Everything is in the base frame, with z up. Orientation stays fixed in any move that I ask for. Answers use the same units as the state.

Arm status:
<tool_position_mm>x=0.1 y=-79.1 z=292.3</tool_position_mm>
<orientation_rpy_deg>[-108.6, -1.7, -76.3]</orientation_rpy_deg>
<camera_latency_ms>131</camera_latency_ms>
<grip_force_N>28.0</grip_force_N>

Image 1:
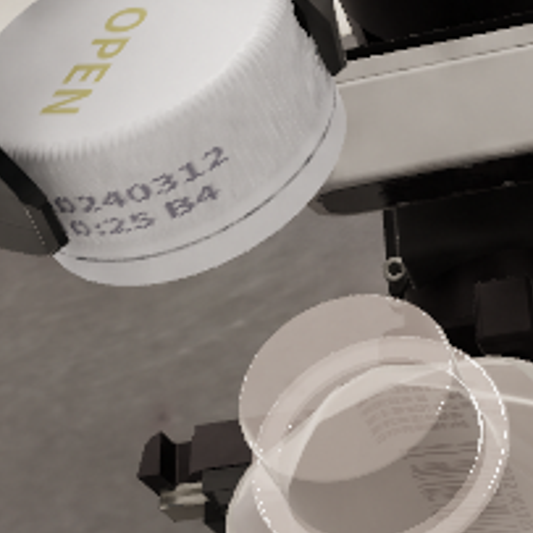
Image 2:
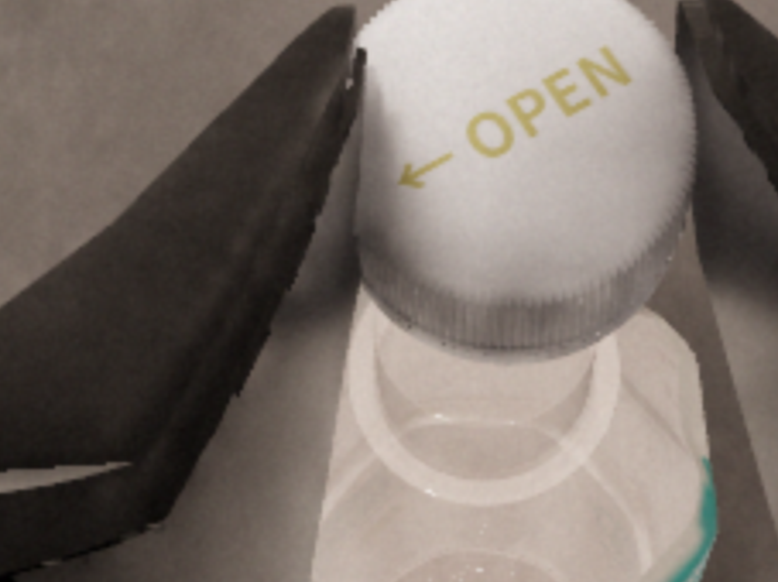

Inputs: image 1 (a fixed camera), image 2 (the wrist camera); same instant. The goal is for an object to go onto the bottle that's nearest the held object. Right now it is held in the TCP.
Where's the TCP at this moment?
x=0.1 y=-79.1 z=292.3

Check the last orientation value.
[-108.6, -1.7, -76.3]

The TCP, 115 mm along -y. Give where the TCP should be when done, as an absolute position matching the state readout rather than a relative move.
x=0.1 y=-194.1 z=292.3
